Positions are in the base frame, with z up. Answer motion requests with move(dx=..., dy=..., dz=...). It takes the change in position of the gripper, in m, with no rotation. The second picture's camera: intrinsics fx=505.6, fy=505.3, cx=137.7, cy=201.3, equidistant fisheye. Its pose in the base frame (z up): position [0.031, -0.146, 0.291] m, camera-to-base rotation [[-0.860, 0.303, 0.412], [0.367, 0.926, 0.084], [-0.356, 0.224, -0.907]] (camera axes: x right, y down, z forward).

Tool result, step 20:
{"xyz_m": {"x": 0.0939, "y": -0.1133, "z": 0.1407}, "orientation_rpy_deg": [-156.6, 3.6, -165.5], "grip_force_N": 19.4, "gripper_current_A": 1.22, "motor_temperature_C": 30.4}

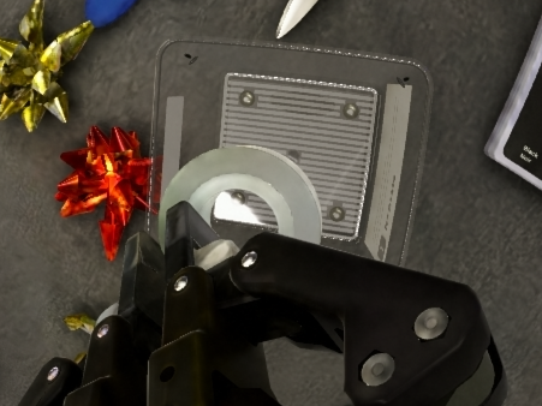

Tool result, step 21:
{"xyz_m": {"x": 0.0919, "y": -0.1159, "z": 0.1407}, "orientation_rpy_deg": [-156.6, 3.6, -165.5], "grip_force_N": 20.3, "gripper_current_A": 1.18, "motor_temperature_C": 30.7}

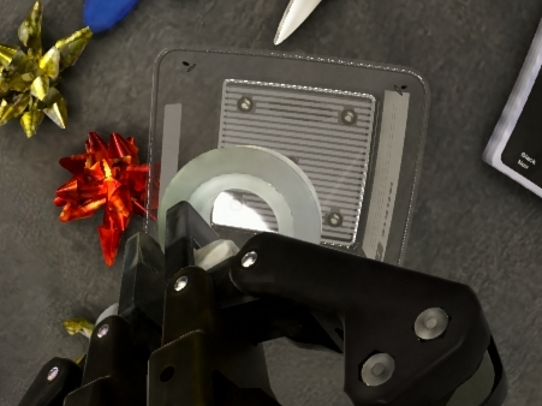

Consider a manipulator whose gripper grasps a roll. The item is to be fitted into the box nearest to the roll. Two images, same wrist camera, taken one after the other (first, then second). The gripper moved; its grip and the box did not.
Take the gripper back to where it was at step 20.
move(dx=0.0020, dy=0.0026, dz=0.0000)

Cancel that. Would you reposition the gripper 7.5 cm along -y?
move(dx=0.0000, dy=-0.0750, dz=0.0000)

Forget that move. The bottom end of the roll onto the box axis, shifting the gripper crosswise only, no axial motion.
move(dx=-0.0123, dy=-0.0045, dz=0.0000)
